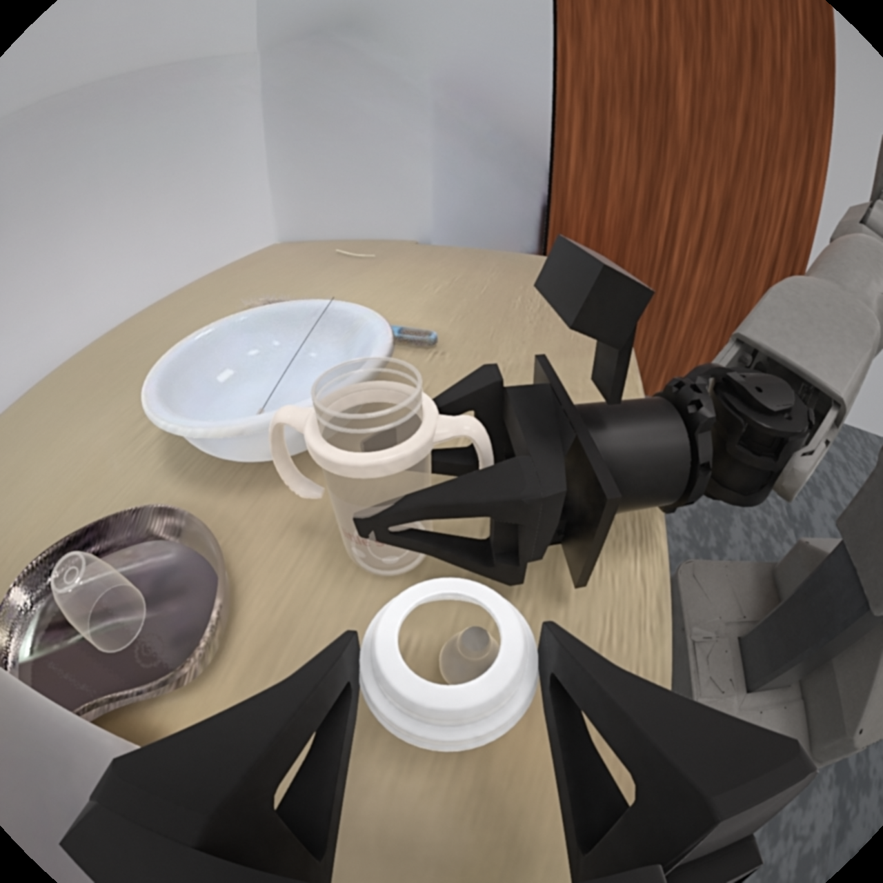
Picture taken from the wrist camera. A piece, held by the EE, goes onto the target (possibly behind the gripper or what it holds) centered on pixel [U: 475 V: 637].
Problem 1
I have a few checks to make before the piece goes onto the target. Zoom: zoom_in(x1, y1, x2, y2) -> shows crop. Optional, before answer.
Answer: zoom_in(330, 540, 580, 790)
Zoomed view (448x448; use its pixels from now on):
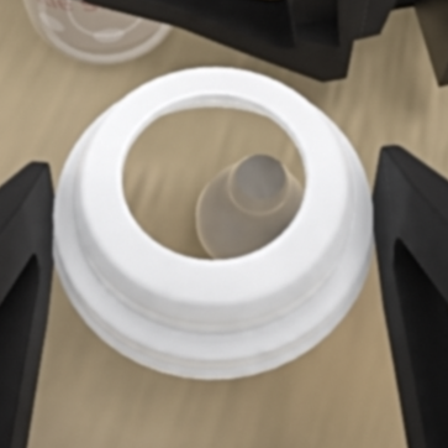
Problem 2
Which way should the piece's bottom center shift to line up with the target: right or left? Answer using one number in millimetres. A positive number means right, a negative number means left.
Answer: 7.1
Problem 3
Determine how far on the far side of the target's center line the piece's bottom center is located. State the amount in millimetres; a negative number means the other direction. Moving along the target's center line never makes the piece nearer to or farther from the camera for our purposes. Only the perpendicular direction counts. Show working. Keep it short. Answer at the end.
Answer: Bottom at (212, 227), target at (261, 175)
Gap along the axis ≈ 16.1 mm
Pushed straight on, it lands at (211, 253)
Its miss has a component of 83.5 px toward the camera
Scale that way ≈ 4.89 px/mm
Offset = 83.5 / 4.89 = 17.1 mm
Answer: -17.1
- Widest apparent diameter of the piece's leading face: 317 px
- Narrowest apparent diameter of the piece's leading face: 284 px
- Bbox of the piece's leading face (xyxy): [55, 93, 370, 379]
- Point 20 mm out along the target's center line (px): (269, 131)
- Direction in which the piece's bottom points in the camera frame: [0.00, 0.77, 0.64]
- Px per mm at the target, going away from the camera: 4.7
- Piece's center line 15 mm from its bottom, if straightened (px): (214, 197)
